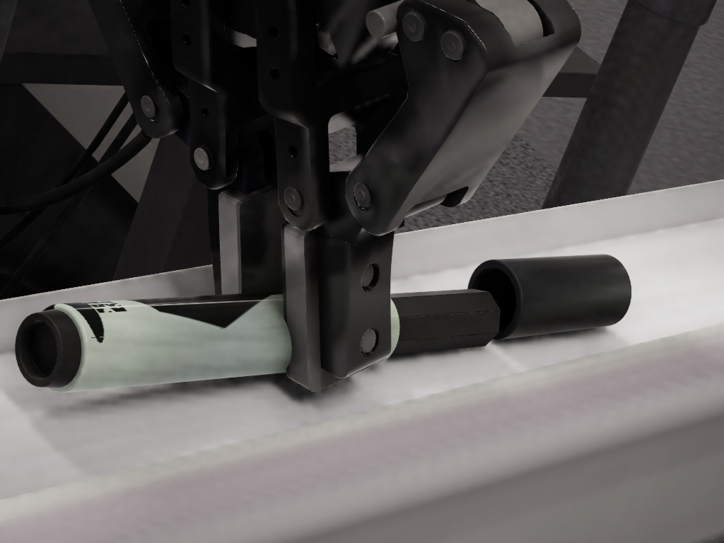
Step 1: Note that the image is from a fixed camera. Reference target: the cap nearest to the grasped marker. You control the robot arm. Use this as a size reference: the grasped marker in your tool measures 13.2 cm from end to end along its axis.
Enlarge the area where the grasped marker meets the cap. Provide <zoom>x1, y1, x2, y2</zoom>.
<zoom>340, 230, 570, 460</zoom>
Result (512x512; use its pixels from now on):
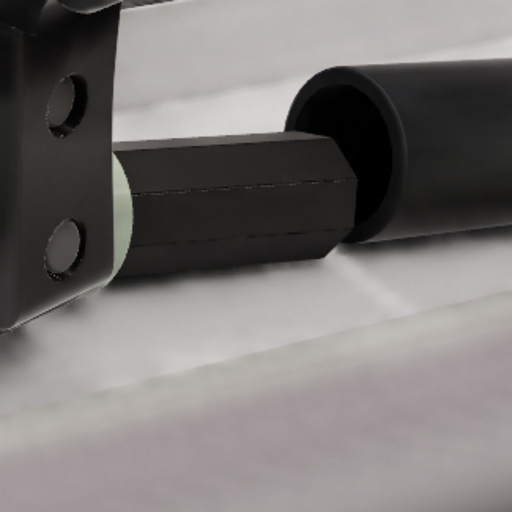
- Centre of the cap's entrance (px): [341, 155]
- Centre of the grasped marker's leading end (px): [308, 194]
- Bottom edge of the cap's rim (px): [347, 227]
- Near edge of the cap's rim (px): [392, 150]
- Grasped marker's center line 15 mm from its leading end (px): [214, 201]
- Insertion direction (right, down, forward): [0.75, -0.05, 0.66]
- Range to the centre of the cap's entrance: 55.5 cm
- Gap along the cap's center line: 4 mm
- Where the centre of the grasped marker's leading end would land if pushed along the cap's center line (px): [337, 192]
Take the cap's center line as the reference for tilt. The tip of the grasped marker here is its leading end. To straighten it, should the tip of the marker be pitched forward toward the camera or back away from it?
The tip should be pitched forward toward the camera.
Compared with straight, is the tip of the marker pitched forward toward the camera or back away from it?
The tip is pitched back away from the camera.
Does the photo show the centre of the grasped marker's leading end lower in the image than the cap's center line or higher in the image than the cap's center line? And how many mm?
4 mm lower
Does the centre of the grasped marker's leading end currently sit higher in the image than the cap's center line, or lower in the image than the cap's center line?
Lower
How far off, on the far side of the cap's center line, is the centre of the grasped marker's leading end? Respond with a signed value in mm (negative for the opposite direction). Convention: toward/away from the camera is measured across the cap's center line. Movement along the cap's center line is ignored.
1
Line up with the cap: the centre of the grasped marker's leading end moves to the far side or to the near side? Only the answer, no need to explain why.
Near side
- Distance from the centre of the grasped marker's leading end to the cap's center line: 4 mm
